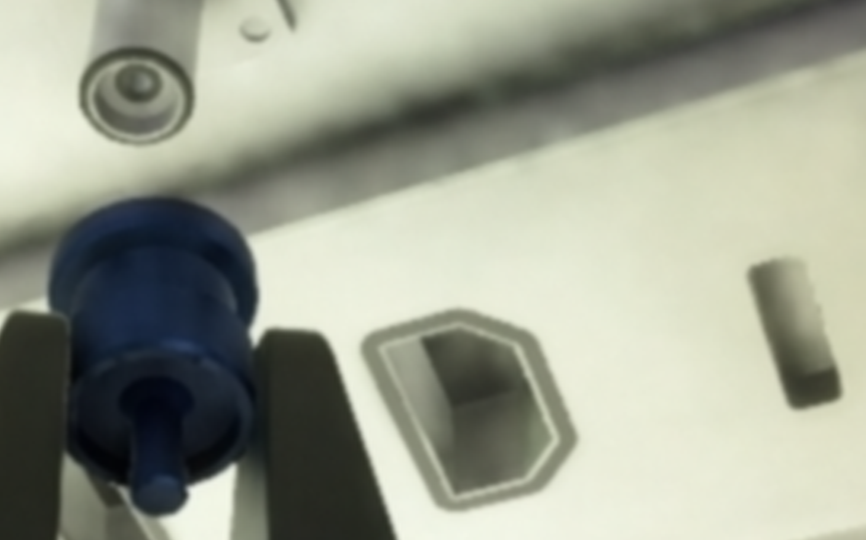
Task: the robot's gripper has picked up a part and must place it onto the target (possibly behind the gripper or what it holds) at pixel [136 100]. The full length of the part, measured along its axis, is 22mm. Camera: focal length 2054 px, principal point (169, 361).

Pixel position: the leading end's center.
(152, 275)
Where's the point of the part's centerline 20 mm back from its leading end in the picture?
(158, 479)
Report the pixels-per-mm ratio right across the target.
13.9
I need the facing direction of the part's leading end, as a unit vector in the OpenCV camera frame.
[-0.02, -0.66, 0.75]
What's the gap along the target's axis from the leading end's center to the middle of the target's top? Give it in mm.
12.7 mm
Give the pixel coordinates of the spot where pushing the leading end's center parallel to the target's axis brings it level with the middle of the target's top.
(165, 167)
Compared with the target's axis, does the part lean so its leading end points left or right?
Left
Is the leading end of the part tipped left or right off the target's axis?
Left
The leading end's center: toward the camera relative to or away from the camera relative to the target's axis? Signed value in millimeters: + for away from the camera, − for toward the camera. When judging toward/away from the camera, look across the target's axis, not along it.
5.6
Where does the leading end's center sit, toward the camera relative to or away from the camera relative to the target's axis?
Away
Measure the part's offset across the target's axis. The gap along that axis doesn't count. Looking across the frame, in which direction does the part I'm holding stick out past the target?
To the right.
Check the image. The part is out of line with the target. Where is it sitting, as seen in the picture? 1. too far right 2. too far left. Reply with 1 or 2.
1
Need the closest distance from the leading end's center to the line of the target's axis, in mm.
6.2 mm
